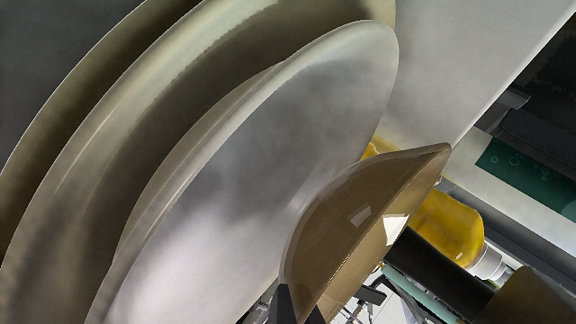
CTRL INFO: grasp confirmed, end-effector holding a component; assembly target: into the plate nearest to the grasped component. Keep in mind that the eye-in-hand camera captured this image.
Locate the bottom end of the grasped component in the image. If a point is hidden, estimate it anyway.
(321, 211)
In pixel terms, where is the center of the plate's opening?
(283, 221)
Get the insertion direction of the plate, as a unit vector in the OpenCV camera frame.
[-0.77, -0.55, 0.32]
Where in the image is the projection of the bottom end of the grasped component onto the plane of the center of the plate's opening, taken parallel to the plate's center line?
(307, 200)
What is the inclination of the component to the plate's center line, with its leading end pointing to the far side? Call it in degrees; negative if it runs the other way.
7
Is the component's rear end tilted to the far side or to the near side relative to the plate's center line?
Near side
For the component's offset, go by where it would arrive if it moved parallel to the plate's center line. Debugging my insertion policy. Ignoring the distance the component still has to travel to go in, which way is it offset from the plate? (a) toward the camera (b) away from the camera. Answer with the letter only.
b
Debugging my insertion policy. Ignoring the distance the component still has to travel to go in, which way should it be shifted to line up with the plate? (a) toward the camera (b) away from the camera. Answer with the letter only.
a
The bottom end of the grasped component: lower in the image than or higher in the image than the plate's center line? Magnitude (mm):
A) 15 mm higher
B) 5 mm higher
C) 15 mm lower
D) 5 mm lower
A
